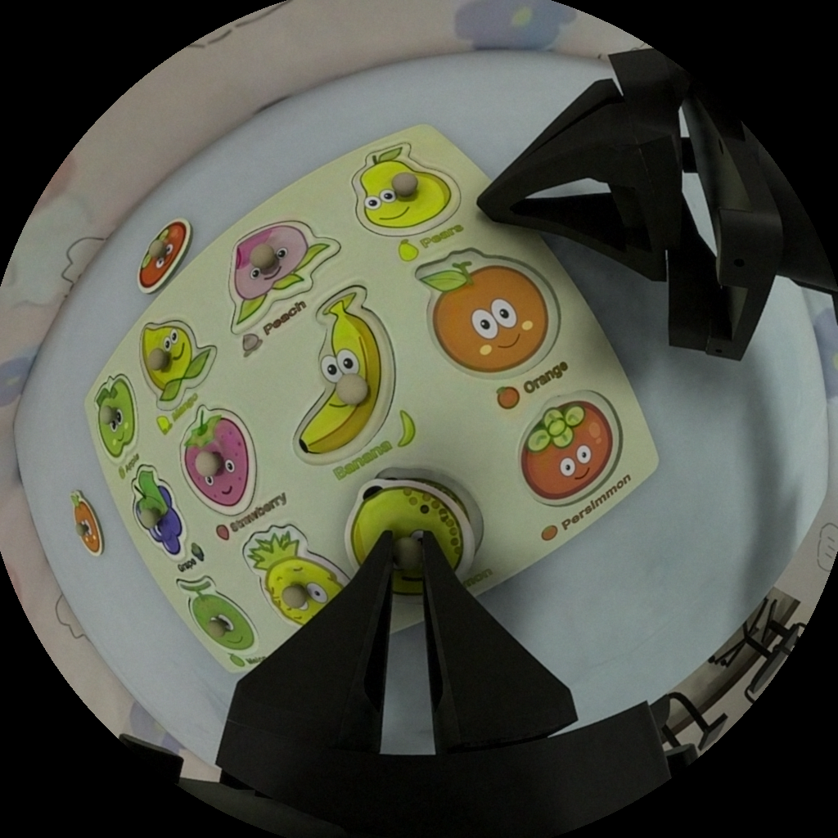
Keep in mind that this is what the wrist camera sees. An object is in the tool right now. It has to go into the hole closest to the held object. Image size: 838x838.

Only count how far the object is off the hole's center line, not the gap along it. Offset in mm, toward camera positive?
-3.6 mm
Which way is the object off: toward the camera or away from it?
Away from the camera, 3.6 mm.
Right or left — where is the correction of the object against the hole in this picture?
Right
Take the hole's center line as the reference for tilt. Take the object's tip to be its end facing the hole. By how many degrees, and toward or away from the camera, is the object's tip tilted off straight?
10 degrees, away from the camera.
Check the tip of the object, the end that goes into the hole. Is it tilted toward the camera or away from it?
Away from it
